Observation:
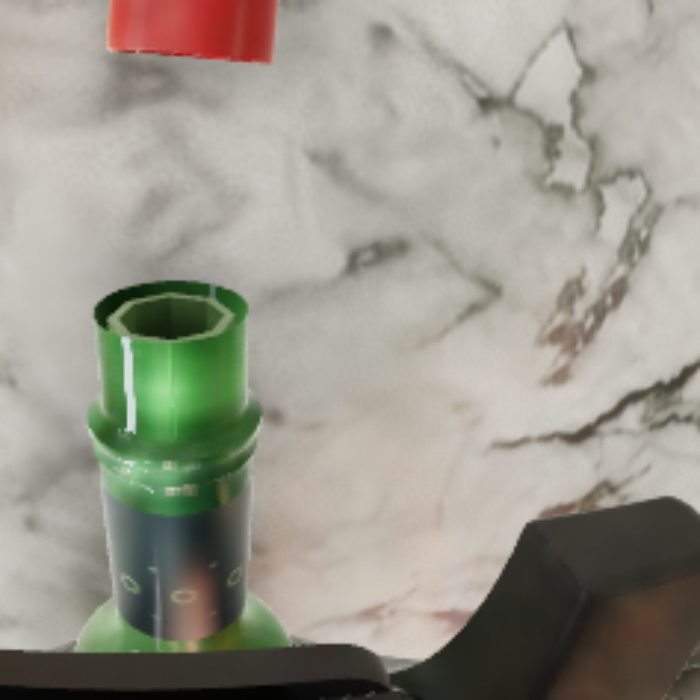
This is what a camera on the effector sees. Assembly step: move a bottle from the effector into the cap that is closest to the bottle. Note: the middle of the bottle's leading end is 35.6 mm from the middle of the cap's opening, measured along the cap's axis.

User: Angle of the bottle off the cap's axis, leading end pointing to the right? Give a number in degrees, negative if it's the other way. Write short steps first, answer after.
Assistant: Leading end at (170, 307)
50 mm back along its center line: (180, 561)
If it were straight, that would be at (148, 567)
The difference has a component of 30.6 px to the right
At about 5.53 px/mm, that's 30.6 / 5.53 = 5.5 mm
Its back end leans asin(5.5 / 50) = 6° that way, so its leading end points to the left
Final answer: -6

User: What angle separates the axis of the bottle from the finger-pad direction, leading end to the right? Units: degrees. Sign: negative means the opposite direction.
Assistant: -1

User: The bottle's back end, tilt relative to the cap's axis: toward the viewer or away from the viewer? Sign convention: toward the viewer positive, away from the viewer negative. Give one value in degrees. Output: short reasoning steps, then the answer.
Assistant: If it were straight, the bottle would be seen about 111° from end-on
It's seen about 113° from end-on
Its back end leans 113 - 111 = 2° away from the viewer, so its leading end points toward the viewer
Final answer: -2

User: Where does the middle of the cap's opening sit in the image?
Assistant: (189, 55)

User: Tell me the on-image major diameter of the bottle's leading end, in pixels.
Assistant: 155 px

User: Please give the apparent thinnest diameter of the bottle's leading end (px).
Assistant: 61 px

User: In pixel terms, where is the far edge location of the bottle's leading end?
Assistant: (172, 280)

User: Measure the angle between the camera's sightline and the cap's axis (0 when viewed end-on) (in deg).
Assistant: 89°

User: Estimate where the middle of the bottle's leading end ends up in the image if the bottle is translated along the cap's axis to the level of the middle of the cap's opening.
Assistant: (191, 54)
